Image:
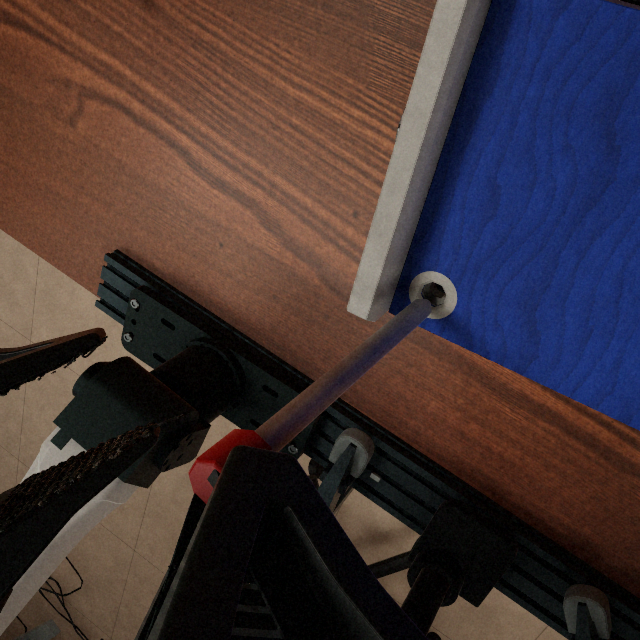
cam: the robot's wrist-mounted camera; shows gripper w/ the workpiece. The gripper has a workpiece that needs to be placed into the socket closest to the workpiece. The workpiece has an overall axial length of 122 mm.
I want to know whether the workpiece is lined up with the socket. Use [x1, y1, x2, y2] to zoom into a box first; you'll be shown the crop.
[370, 250, 470, 350]
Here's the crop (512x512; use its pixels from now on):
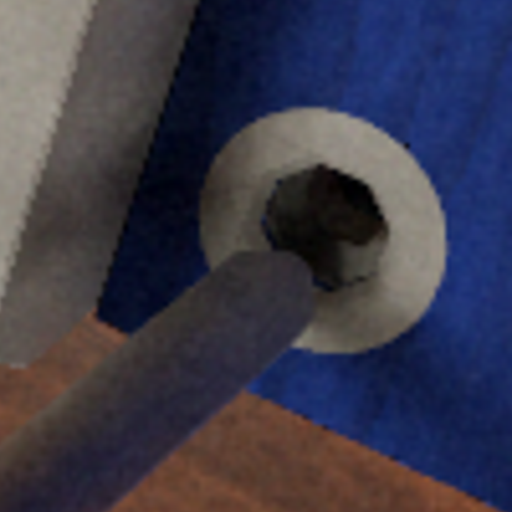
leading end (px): (291, 275)
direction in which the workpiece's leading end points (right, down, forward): [0.50, -0.34, 0.80]
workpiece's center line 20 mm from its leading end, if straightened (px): (184, 380)
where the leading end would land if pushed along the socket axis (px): (304, 261)
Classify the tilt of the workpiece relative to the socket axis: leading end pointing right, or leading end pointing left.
right
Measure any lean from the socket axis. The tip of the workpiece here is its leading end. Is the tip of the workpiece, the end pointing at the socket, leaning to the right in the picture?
Yes
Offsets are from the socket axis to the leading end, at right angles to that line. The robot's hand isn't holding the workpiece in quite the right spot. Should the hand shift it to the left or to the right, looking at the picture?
It should shift it to the right.
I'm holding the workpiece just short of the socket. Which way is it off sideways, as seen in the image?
Left.
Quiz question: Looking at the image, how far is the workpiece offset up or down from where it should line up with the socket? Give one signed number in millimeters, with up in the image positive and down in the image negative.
-2.4 mm
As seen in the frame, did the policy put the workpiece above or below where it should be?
Below
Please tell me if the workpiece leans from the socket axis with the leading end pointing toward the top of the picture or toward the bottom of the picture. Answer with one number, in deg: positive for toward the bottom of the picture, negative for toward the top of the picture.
1
